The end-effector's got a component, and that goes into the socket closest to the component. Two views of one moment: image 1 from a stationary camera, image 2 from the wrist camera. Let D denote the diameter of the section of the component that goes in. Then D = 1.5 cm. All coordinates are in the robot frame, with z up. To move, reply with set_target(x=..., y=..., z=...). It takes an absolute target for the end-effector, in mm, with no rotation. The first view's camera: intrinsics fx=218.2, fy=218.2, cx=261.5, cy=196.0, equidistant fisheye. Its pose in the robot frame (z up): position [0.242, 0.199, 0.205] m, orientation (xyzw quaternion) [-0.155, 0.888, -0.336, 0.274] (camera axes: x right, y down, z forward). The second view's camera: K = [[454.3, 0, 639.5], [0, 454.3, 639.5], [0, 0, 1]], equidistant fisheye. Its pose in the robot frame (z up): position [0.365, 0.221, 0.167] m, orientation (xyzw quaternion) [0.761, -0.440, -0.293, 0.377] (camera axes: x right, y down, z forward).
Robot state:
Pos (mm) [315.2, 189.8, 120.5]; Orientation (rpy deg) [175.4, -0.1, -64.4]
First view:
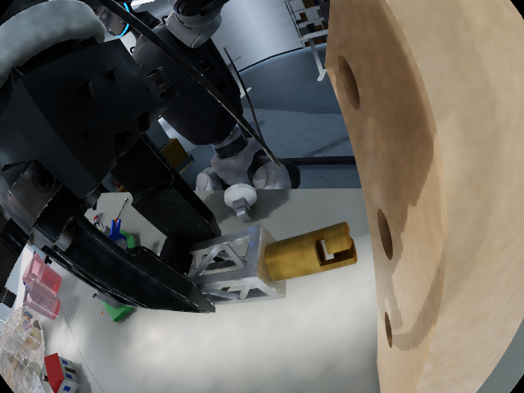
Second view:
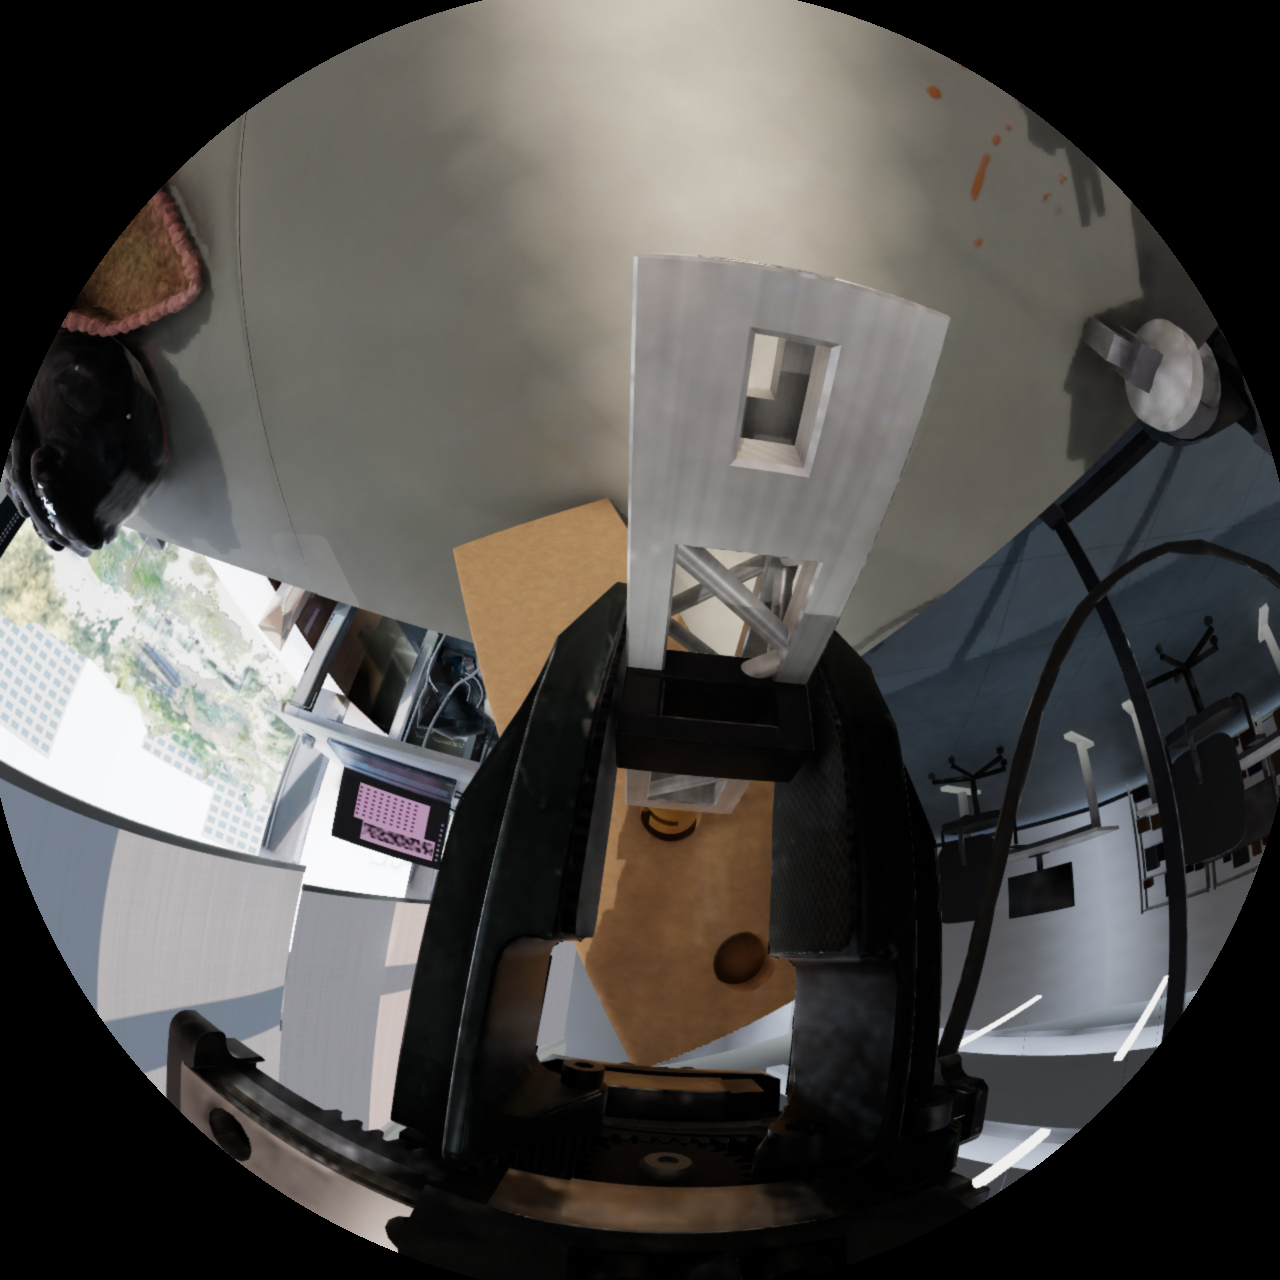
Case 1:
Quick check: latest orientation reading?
[175.4, -0.1, -64.4]
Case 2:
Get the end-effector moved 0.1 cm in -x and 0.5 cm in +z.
set_target(x=314.2, y=189.8, z=125.5)
